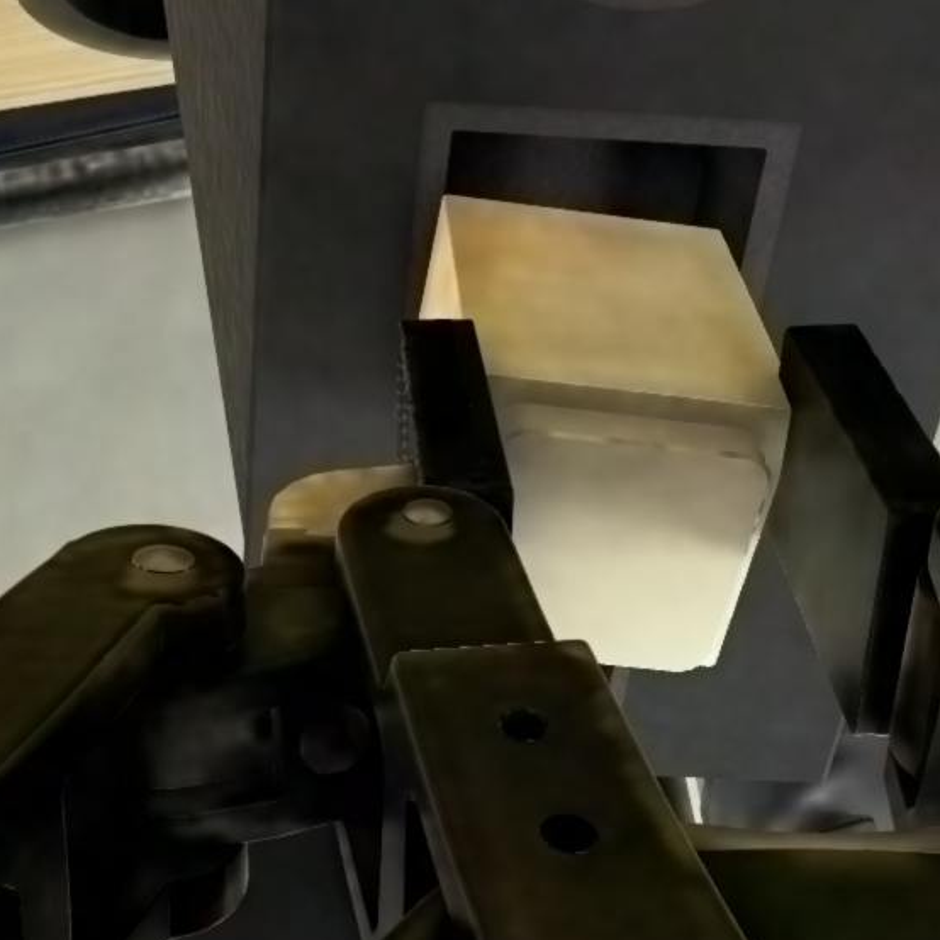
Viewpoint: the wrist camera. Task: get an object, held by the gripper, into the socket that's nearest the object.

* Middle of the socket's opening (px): x=587, y=278
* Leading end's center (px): x=552, y=333
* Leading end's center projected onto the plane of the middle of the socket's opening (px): x=543, y=290
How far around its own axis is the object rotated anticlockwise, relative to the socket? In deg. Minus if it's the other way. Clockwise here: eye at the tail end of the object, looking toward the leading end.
-5
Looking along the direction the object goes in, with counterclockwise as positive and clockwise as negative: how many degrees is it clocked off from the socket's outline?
-5°
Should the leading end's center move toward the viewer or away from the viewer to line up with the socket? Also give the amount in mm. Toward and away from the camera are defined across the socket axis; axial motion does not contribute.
Toward, 0.2 mm
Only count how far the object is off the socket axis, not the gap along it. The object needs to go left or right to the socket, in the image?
Right
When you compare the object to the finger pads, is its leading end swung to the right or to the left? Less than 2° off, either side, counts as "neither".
neither
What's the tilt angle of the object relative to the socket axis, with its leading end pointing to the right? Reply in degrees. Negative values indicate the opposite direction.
-1
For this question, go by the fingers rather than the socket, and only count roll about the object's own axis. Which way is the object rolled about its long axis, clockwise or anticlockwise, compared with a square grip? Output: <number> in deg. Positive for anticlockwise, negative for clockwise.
-8
